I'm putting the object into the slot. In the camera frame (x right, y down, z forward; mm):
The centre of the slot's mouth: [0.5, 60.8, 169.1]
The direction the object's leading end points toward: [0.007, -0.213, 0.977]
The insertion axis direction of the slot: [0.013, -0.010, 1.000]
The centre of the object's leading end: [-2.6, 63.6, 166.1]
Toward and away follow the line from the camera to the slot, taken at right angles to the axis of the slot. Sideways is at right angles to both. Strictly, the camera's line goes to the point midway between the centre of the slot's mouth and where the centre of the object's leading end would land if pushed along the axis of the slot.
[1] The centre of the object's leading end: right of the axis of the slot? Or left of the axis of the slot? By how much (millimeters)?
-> left, 2.9 mm
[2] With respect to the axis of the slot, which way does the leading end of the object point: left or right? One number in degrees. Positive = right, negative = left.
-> -0.9
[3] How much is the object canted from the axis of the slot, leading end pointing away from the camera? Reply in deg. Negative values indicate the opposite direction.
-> -11.7
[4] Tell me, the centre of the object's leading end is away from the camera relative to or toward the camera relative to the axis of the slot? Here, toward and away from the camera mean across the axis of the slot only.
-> away
